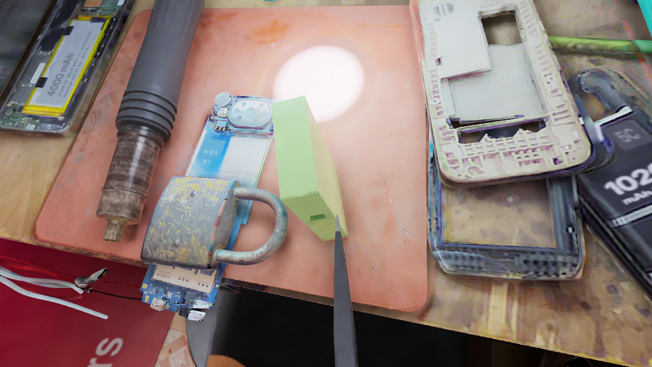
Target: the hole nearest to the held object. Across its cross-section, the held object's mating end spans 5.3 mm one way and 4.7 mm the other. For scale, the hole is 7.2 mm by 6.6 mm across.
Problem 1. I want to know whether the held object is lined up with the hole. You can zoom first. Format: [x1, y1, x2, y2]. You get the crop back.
[270, 200, 390, 320]
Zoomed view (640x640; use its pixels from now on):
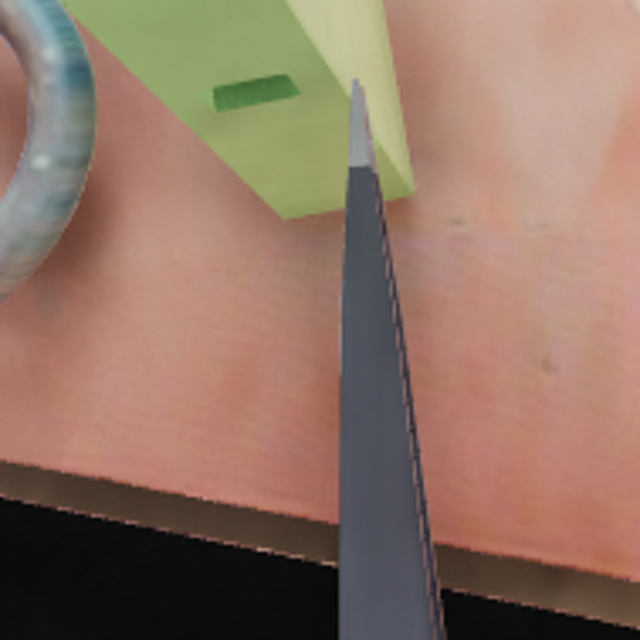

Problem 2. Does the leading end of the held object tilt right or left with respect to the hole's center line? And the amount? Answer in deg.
6° right

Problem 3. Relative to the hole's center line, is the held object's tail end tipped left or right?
Left

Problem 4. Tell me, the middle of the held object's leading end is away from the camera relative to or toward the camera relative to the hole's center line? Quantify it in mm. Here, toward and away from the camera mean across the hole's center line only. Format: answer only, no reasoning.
2 mm toward

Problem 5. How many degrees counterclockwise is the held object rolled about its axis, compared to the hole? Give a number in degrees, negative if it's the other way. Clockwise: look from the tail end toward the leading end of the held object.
+3

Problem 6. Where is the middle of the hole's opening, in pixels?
(250, 93)

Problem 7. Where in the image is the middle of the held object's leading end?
(357, 83)

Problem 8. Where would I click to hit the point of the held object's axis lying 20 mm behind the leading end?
(373, 344)

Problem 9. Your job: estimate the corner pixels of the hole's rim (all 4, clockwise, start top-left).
(196, 91), (286, 72), (303, 95), (216, 112)

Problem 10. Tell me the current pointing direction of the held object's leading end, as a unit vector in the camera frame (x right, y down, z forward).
[-0.04, -0.92, 0.40]

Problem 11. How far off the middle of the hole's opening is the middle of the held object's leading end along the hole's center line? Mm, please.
1 mm

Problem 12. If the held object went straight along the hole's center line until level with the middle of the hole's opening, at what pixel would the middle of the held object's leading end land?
(355, 71)

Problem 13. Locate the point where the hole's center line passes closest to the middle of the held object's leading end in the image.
(252, 105)
